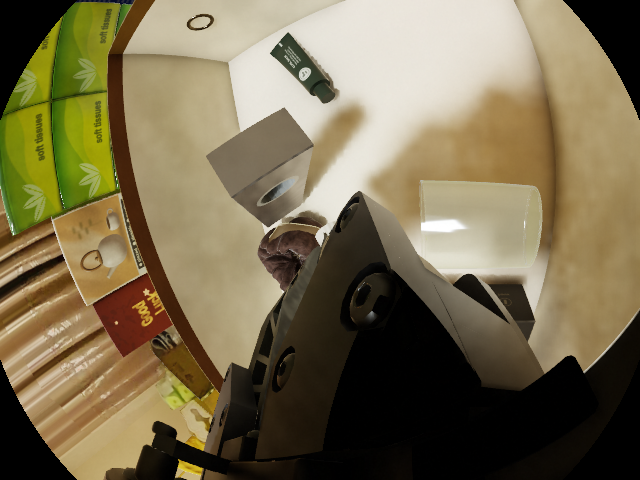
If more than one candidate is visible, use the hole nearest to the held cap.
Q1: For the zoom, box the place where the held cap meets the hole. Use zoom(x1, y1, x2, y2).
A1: zoom(240, 120, 370, 250)
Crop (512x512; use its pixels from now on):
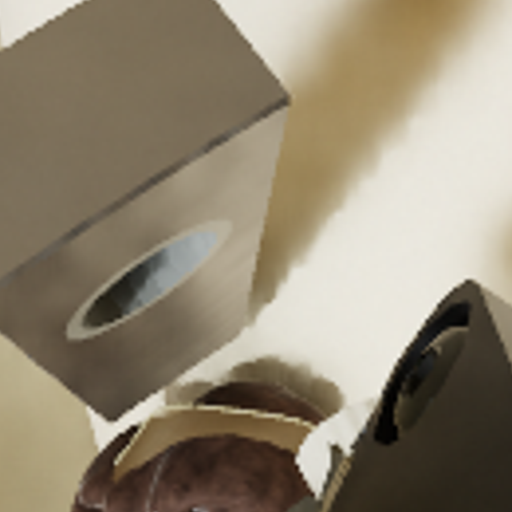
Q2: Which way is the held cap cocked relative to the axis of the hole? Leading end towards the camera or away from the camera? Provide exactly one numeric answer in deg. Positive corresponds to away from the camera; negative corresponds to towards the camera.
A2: 25
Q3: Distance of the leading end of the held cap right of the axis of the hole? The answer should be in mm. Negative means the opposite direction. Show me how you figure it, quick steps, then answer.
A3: Leading end at (358, 434), hole at (149, 280)
Gap along the axis ≈ 27.9 mm
Pushed straight in, it lands at (219, 237)
Its miss has a component of 82.4 px right
Scale that way ≈ 8.76 px/mm
Offset = 82.4 / 8.76 = 9.4 mm
Answer: 9.4
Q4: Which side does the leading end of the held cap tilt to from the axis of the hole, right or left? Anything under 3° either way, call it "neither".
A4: Right
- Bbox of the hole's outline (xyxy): [81, 231, 216, 328]
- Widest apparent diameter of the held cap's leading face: 135 px
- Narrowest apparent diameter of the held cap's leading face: 55 px
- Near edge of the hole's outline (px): (134, 266)
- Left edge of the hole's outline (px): (83, 328)
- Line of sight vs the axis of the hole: 77°
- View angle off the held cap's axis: 66°
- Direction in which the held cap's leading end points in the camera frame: [-0.41, -0.82, 0.39]
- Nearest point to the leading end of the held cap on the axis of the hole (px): (290, 482)
